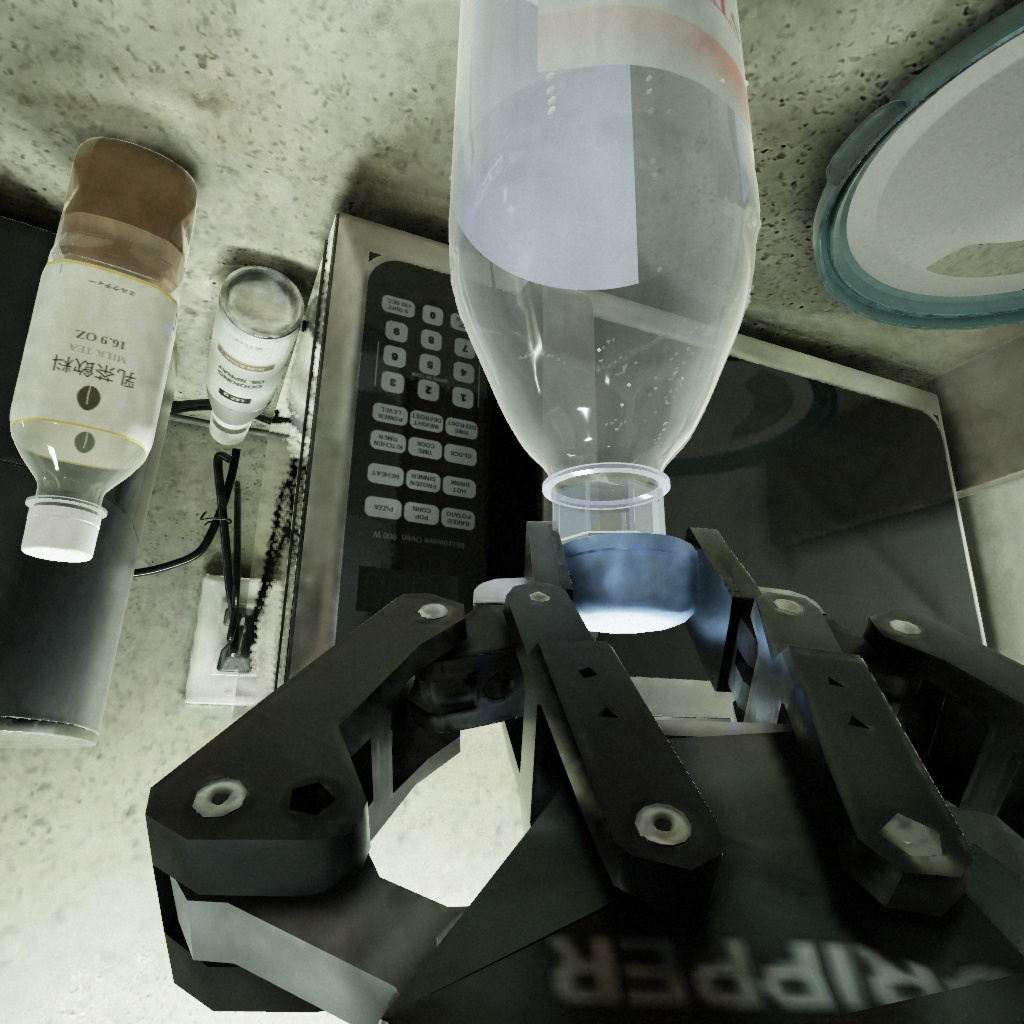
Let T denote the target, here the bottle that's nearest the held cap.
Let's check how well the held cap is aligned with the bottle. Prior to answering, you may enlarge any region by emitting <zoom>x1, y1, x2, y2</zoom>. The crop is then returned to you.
<zoom>490, 410, 730, 650</zoom>
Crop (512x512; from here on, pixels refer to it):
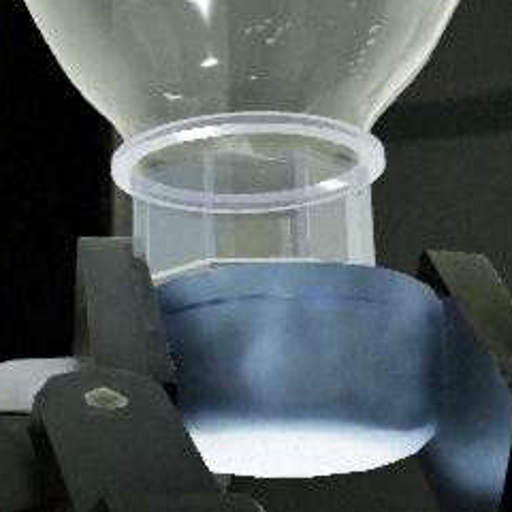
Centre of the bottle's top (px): (252, 292)
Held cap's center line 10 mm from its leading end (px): (286, 396)
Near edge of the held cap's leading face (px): (283, 256)
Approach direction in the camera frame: [0.02, -0.95, 0.31]
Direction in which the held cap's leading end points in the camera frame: [0.02, -0.93, 0.36]
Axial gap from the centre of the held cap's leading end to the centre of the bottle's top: 1.6 mm
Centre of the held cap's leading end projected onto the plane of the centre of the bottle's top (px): (283, 292)
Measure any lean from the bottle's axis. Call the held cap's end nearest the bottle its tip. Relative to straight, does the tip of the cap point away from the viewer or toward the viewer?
away
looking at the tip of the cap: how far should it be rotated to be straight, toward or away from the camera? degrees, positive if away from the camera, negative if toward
-3°
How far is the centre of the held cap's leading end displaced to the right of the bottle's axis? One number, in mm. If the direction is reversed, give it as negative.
3.3
